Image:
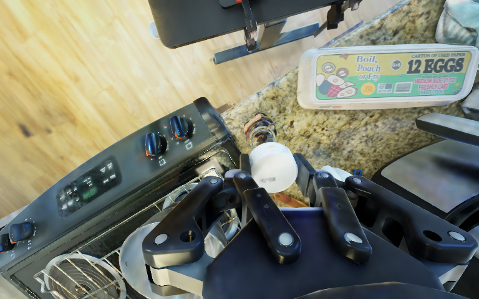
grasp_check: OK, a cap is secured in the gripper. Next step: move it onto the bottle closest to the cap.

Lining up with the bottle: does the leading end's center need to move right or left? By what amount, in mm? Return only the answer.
right, 4 mm
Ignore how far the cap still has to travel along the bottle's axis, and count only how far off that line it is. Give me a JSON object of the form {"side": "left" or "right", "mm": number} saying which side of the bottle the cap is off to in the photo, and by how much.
{"side": "left", "mm": 4}
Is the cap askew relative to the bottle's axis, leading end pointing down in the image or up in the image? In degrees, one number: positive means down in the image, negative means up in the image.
-11
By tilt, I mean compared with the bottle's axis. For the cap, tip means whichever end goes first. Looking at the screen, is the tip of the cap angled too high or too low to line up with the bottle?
Too high
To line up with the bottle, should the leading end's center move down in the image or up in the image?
down
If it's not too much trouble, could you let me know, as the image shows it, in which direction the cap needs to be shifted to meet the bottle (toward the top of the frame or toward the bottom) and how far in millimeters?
Toward the bottom of the frame, 9 mm
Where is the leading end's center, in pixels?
x=270, y=162
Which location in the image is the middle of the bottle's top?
x=263, y=141
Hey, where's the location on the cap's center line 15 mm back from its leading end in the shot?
x=272, y=171
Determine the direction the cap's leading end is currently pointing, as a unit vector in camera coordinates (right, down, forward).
[-0.02, -0.46, 0.89]
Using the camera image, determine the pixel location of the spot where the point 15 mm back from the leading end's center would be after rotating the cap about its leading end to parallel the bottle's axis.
x=272, y=168
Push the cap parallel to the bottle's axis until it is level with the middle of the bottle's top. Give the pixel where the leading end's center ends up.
x=260, y=135
